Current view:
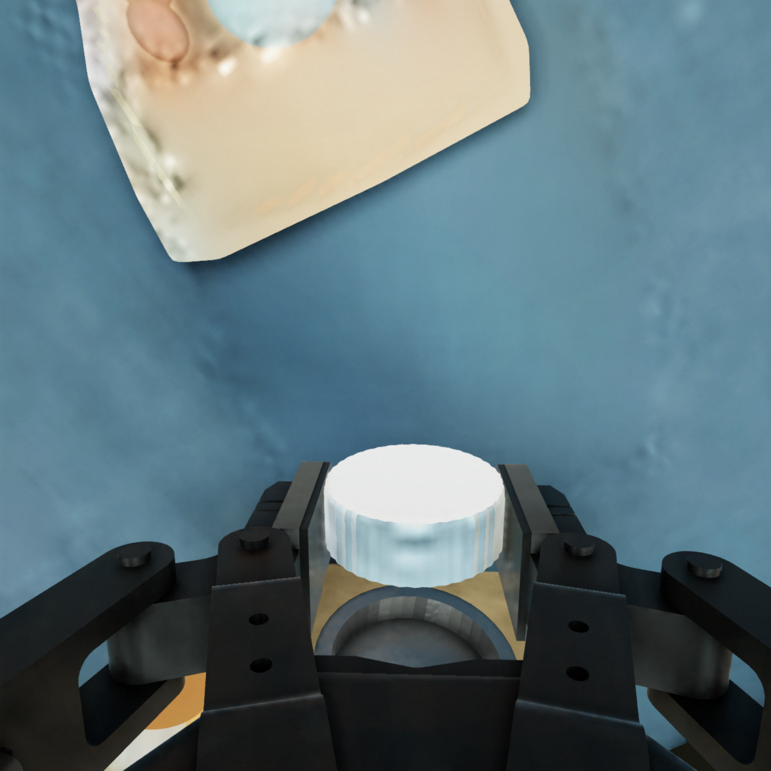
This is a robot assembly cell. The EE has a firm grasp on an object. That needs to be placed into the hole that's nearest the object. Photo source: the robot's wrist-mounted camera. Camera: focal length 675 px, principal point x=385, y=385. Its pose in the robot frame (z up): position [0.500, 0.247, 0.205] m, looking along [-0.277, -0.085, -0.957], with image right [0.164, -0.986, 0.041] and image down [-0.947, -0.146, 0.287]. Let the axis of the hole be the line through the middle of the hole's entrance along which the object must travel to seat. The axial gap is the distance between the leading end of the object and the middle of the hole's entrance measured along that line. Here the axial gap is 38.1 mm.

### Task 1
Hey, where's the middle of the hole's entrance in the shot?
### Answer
x=417, y=663

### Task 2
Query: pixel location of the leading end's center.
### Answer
x=413, y=535

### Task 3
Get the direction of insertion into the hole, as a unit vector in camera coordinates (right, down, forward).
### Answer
[-0.11, 0.86, 0.50]

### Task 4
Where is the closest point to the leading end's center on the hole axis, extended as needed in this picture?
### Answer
x=440, y=549

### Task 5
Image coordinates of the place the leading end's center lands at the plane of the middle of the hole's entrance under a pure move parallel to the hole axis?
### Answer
x=394, y=650

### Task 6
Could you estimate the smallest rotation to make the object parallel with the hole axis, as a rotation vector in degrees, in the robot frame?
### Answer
[2, -12, -6]

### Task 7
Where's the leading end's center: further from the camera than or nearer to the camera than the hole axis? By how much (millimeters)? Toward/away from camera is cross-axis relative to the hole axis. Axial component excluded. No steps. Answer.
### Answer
Further, 2.5 mm

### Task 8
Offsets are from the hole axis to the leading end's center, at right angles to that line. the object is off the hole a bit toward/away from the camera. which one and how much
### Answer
away, 2.5 mm

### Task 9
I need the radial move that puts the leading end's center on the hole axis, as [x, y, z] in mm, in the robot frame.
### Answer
[-0.5, -5.6, 3.5]

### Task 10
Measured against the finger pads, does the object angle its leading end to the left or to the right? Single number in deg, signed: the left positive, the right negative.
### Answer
0

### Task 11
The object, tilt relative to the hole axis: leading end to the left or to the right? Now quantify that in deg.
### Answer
Right, 8°

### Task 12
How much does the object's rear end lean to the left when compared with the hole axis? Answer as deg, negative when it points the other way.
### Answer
8

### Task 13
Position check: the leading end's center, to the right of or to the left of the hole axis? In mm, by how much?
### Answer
Left, 6.2 mm

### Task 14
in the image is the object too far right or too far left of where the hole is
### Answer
too far left

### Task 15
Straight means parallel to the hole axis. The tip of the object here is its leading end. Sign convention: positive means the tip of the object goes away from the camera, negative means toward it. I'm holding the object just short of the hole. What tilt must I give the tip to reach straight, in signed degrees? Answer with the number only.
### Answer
11

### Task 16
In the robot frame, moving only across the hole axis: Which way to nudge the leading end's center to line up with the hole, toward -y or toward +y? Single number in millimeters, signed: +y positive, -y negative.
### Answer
-5.6
